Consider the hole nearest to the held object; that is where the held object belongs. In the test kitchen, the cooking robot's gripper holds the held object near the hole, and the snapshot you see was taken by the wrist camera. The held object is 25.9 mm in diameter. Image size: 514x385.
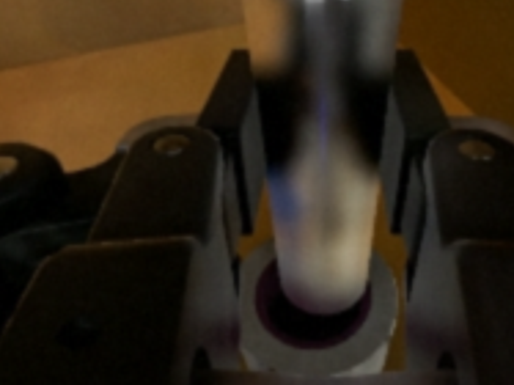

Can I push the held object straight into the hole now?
Not yet. Swing the held object's back end 4 degrees nearer to the camera, pivoting on its bottom. Shift the held object 3.3 mm to the left and 3.9 mm nearer to the camera. Then guide it straight in.

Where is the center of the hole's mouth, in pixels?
(313, 292)

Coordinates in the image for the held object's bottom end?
(323, 279)

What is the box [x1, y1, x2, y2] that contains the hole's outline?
[262, 251, 363, 341]

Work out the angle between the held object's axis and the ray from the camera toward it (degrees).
34

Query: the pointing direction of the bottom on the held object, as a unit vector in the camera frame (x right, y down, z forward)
[0.01, 0.69, 0.73]

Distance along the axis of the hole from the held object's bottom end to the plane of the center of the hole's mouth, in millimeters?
1.1 mm
